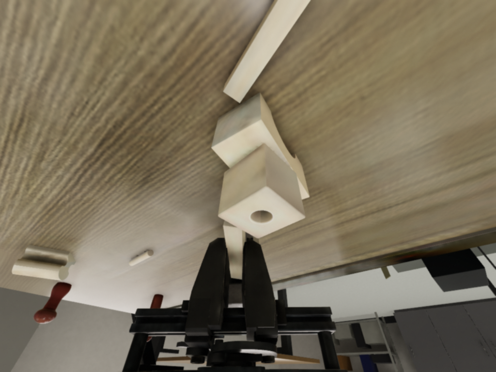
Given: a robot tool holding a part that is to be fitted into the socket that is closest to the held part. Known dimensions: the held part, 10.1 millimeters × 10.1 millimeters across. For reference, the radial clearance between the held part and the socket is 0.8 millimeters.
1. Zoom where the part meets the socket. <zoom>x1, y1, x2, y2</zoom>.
<zoom>180, 230, 280, 330</zoom>
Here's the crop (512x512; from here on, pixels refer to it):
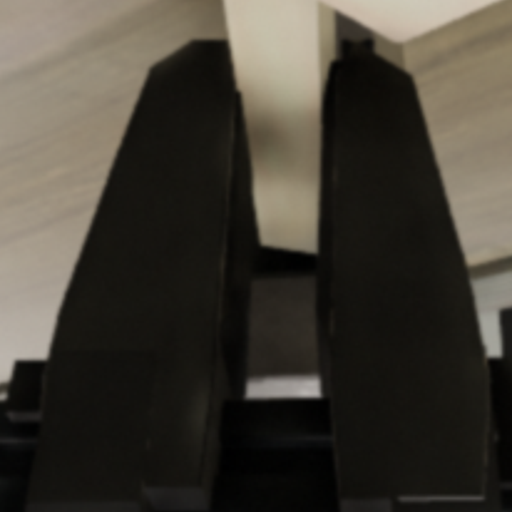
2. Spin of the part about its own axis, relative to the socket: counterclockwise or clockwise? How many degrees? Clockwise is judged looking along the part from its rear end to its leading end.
7° clockwise
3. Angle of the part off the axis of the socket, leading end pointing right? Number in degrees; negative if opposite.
-13
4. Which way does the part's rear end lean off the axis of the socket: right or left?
right
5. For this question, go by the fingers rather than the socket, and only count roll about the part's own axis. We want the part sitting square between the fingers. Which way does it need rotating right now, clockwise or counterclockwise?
It needs rotating counterclockwise, by 9°.
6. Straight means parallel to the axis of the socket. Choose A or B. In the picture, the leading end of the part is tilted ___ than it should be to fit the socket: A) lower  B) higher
A
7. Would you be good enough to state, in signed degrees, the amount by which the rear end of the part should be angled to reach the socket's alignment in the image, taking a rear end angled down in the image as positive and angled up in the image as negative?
+2°
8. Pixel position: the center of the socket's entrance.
(289,230)
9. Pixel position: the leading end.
(299,216)
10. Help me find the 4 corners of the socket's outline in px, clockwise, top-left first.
(255,195), (327,189), (324,268), (249,273)
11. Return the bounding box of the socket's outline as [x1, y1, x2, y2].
[249, 189, 327, 273]
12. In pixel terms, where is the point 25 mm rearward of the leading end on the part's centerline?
(293,139)
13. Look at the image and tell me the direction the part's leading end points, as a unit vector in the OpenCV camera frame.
[0.00, 0.71, 0.70]
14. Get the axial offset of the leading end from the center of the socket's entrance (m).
0.0038
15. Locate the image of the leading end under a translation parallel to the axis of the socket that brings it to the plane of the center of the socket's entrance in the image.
(306,226)
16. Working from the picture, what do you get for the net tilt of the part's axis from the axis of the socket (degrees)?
13
